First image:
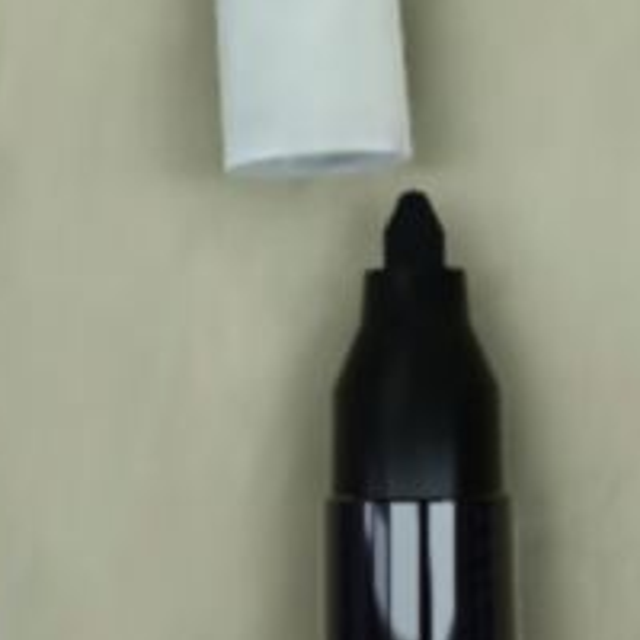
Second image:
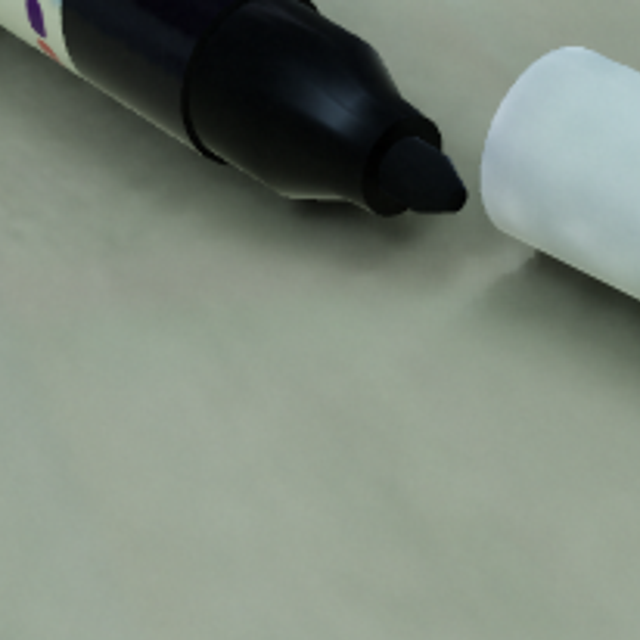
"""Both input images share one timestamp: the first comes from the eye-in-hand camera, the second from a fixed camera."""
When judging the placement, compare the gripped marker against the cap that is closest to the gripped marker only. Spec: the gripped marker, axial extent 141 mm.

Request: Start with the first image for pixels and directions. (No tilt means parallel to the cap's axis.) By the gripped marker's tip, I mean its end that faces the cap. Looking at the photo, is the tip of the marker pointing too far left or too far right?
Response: It's pointing too far right.

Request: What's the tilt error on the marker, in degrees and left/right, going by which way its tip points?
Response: 4° right

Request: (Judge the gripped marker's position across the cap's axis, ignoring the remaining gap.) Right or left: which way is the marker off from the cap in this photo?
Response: It's off to the right.

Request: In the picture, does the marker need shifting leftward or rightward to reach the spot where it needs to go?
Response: It needs shifting leftward.

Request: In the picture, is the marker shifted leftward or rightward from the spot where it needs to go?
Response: It's shifted rightward.

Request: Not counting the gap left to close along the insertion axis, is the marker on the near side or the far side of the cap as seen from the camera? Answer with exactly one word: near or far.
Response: far

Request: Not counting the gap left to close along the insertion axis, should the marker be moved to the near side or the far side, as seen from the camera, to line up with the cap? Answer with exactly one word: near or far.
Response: near
